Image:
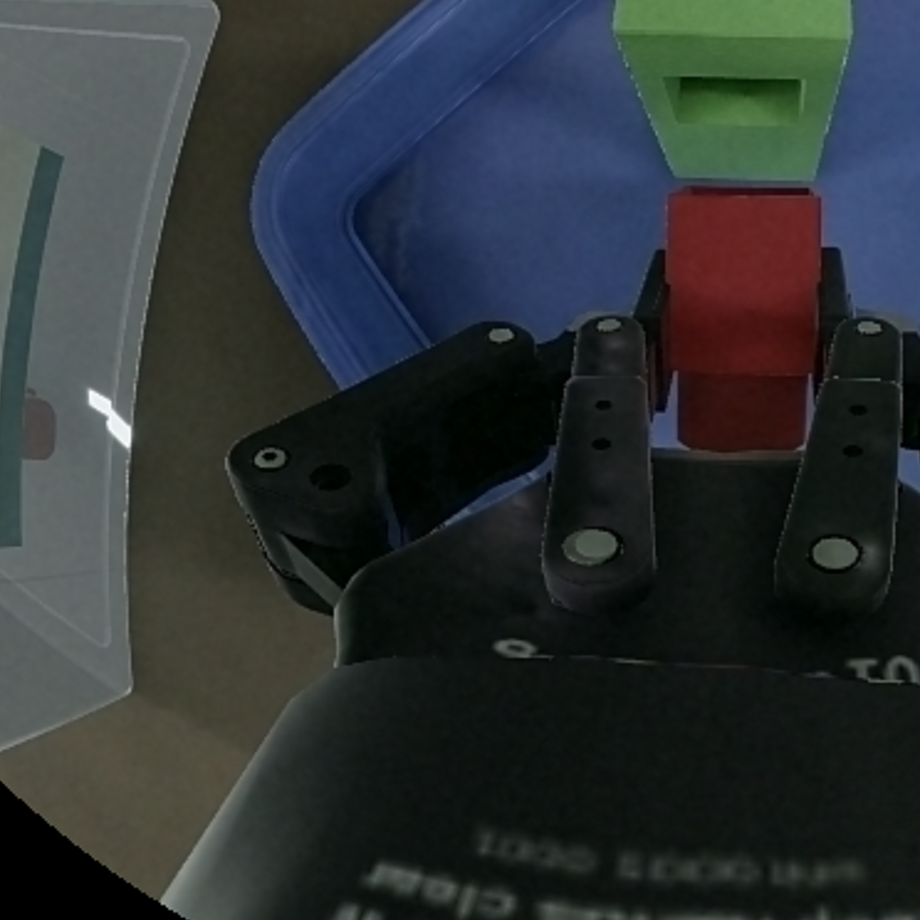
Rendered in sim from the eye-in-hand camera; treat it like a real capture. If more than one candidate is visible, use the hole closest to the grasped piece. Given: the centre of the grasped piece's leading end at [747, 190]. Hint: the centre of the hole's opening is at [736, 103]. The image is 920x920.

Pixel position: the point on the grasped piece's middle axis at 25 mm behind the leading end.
[745, 300]

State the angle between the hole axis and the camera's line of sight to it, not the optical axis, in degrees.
69°

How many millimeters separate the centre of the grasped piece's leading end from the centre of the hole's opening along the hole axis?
24 mm

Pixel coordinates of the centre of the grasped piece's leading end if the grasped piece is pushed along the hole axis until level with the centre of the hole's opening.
[751, 89]

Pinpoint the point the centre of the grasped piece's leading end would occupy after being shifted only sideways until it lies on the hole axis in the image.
[732, 199]

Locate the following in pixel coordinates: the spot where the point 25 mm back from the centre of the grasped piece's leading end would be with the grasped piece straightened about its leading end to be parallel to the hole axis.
[742, 302]

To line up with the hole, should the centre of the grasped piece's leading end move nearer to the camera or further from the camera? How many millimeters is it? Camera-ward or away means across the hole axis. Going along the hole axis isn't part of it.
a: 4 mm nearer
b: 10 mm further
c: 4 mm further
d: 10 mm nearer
b

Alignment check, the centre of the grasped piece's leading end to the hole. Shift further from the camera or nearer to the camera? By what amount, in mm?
Further, 10 mm

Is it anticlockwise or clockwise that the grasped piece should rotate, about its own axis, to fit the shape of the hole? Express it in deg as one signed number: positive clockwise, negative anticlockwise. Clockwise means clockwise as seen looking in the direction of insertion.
1

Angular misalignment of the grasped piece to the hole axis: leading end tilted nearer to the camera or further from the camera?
Nearer

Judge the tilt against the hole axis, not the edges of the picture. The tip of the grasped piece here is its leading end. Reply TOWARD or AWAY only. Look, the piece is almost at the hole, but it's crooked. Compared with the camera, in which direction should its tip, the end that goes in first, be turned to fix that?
AWAY

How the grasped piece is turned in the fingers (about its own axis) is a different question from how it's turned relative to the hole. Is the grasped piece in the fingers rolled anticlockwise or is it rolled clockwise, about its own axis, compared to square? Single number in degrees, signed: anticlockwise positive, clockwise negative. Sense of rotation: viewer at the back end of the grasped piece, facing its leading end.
2

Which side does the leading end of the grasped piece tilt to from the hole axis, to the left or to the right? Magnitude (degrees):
Left, 1°
